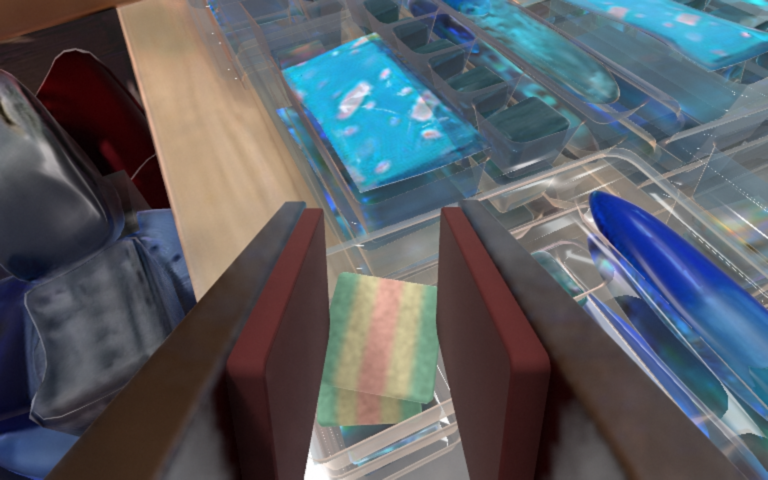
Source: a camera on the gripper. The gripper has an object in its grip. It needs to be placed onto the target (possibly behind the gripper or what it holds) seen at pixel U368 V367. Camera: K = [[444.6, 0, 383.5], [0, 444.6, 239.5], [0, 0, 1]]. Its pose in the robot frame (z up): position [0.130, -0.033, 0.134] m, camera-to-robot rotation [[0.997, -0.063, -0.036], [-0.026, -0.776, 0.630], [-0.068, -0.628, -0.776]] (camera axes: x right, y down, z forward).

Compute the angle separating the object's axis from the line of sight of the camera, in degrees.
23 degrees
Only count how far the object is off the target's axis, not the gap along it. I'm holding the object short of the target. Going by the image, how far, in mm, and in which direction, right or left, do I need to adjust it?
3.8 mm, left
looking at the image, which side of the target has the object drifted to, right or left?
right
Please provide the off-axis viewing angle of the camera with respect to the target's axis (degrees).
24 degrees
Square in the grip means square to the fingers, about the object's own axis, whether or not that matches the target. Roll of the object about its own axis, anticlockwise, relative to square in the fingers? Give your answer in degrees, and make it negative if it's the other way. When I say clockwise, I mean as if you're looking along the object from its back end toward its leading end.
-11
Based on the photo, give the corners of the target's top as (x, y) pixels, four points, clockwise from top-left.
(321, 324), (415, 318), (422, 419), (314, 424)
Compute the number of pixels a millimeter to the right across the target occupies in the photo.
4.8
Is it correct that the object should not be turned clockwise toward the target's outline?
Yes
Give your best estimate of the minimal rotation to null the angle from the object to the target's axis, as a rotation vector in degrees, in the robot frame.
[-4, -4, 0]
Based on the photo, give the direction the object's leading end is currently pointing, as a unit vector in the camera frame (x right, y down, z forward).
[-0.01, 0.58, 0.82]
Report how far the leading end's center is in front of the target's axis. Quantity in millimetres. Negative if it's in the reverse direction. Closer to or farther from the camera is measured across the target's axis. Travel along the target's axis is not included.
0.7
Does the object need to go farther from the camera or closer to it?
Farther from the camera, by 0.7 mm.
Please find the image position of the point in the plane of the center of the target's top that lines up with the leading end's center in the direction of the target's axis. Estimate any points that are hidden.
(386, 367)
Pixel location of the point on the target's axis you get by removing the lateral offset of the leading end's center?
(361, 336)
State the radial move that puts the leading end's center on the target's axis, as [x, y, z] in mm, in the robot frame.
[-3.9, 0.1, 0.0]
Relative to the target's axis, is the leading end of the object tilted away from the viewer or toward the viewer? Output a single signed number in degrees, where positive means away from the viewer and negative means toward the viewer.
5
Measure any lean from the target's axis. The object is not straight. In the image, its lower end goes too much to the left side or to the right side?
left
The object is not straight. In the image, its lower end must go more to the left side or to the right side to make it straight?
right
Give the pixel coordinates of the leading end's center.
(382, 336)
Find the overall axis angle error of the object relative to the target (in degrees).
6 degrees
